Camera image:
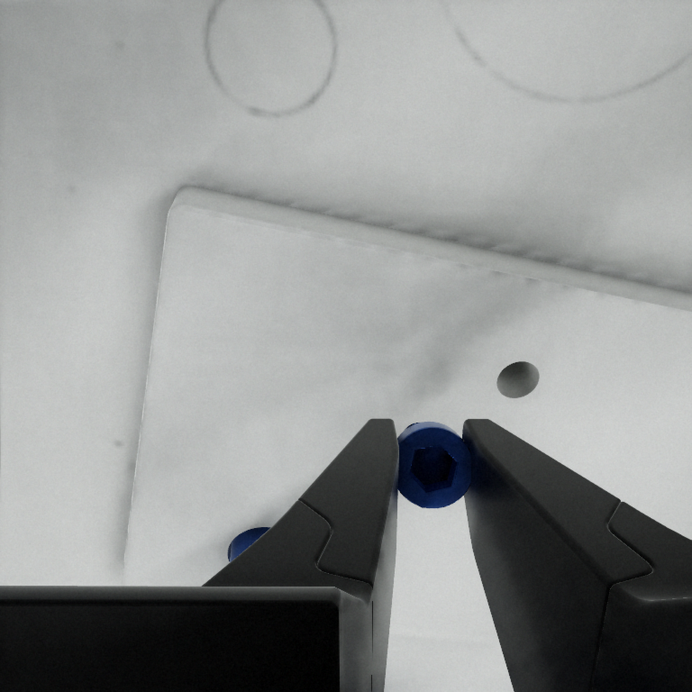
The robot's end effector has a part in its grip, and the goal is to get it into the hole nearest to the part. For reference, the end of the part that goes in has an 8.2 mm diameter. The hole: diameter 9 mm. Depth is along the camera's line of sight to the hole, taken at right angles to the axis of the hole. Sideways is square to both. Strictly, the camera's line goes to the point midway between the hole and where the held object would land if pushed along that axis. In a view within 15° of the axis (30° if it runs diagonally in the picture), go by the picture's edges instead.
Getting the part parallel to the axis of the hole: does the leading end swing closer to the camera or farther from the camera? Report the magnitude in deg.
30° closer
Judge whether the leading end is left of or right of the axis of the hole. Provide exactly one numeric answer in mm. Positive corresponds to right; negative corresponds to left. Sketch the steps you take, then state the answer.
Leading end at [420, 442], hole at [518, 380]
Gap along the axis ≈ 11.9 mm
Pushed straight in, it lands at [409, 408]
Its miss has a component of 110.5 px left
Scale that way ≈ 4.74 px/mm
Offset = 110.5 / 4.74 = 23.3 mm
Answer: -23.3
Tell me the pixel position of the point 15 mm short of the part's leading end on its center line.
[426, 454]
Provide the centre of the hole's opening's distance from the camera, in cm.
14.5 cm
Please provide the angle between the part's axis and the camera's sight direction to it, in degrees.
9
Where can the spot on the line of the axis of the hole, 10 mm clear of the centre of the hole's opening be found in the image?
[534, 407]
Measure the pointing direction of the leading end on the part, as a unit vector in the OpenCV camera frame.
[0.04, 0.01, 1.00]
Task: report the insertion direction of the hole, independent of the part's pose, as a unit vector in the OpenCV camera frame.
[-0.09, -0.49, 0.87]
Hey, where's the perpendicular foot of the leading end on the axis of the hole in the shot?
[537, 412]
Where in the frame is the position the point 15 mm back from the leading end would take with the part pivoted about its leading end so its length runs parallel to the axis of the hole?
[435, 493]
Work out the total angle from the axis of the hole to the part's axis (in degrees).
31
